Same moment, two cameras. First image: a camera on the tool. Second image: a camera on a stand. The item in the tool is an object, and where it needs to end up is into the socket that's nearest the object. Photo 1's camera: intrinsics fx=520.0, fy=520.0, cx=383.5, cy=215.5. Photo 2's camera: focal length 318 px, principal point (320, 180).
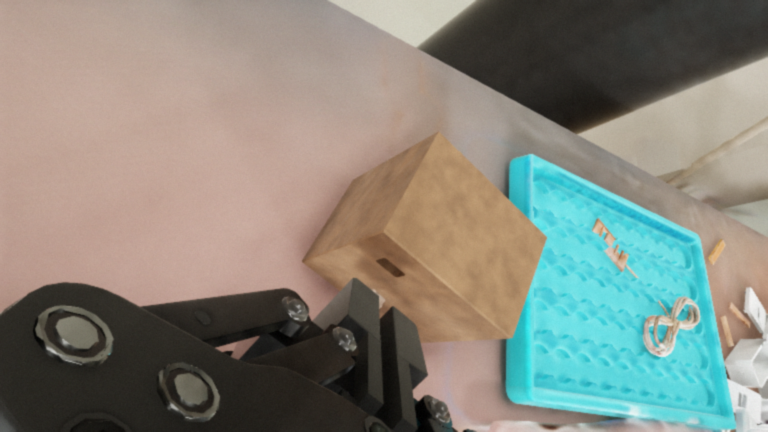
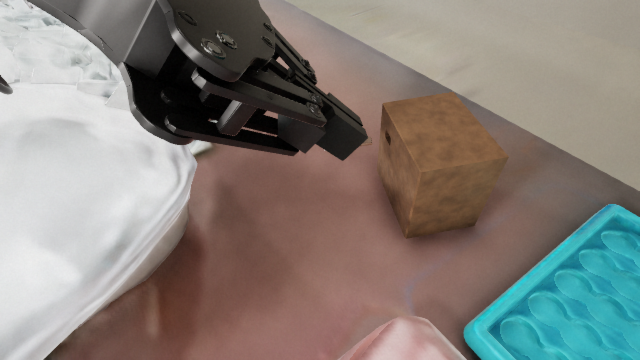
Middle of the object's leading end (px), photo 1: (378, 294)
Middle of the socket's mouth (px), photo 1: (390, 267)
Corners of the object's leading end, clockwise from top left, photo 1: (370, 288), (374, 288), (386, 299), (382, 300)
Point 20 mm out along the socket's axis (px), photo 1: (352, 339)
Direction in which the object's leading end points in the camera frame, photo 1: [0.50, -0.70, 0.50]
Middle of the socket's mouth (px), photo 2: (387, 137)
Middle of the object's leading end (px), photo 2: (371, 140)
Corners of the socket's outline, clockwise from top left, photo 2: (385, 128), (390, 138), (390, 146), (385, 136)
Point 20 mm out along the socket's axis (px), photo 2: (343, 144)
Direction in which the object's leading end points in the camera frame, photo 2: [0.99, -0.13, -0.02]
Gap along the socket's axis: 7.5 mm
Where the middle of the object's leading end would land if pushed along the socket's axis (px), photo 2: (388, 137)
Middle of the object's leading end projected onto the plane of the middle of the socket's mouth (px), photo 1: (392, 268)

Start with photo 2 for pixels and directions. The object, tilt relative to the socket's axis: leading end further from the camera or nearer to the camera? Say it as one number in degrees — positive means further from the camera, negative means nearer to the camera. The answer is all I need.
-5
